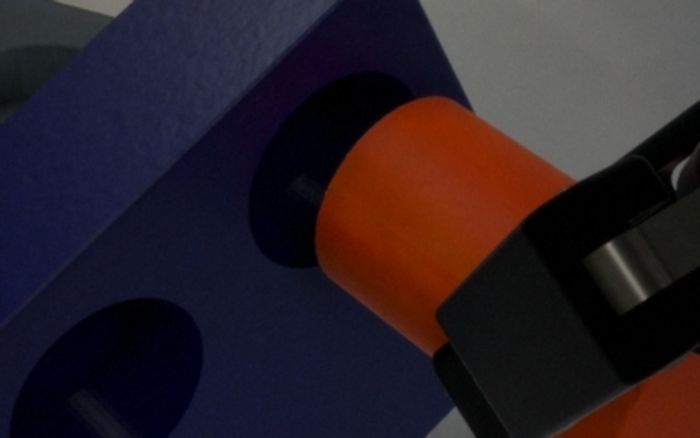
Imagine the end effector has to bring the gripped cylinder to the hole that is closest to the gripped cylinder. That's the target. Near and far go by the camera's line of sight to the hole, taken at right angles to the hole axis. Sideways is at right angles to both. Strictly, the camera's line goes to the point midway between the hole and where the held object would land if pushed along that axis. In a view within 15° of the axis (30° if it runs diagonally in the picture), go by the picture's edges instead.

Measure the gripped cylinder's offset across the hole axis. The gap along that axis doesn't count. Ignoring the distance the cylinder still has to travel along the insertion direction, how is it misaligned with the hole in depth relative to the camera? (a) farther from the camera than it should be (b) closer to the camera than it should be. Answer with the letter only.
a
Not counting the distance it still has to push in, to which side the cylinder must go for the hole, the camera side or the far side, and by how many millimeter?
To the camera side, 7.3 mm.
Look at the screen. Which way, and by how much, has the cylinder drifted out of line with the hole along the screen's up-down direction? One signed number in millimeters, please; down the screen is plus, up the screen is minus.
-3.8 mm
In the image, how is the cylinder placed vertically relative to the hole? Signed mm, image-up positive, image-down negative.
+3.8 mm
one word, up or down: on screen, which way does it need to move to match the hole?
down
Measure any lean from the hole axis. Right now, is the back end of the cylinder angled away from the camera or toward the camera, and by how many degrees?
Away from the camera, 4 degrees
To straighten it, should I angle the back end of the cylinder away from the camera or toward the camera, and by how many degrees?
Toward the camera, 4 degrees
